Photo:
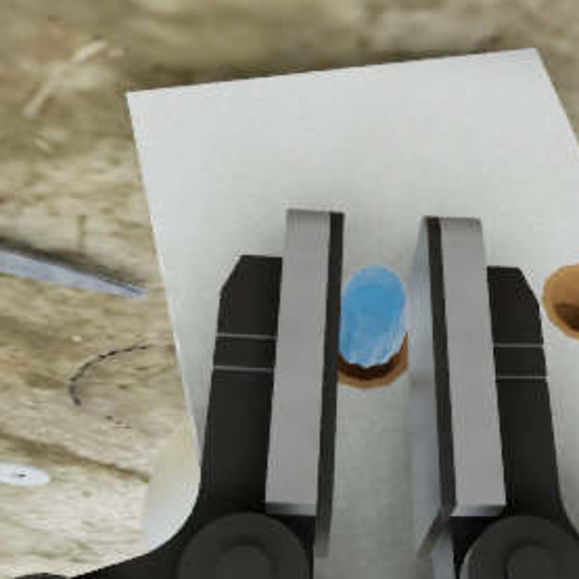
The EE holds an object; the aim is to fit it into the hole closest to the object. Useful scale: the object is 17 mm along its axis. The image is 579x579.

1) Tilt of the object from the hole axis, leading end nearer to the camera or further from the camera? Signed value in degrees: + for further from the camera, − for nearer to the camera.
10.2
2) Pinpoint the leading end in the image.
(366, 332)
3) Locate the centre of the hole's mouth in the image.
(364, 344)
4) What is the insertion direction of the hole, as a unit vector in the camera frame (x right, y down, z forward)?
[-0.14, 0.43, 0.89]
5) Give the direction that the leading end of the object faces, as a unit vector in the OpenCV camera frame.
[-0.13, 0.26, 0.96]
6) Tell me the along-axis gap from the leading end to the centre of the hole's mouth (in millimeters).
2.9 mm
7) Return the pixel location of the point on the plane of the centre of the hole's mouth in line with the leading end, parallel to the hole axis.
(364, 341)
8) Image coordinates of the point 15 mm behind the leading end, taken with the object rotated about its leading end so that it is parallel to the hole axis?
(376, 278)
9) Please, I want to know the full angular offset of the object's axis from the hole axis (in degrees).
10.3°
